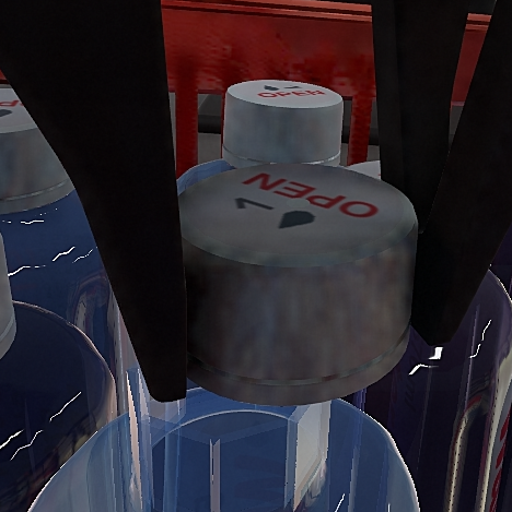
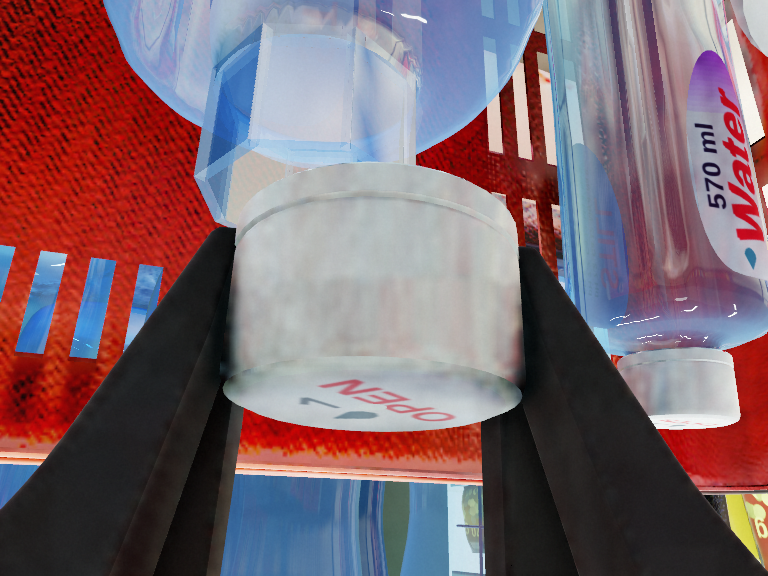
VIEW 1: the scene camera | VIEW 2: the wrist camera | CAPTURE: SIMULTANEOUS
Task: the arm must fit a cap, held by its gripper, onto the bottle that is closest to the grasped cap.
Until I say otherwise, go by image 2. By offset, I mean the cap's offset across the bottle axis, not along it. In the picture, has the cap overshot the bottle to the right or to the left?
It has overshot to the right.
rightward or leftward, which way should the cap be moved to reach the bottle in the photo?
leftward
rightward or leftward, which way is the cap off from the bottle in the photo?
rightward
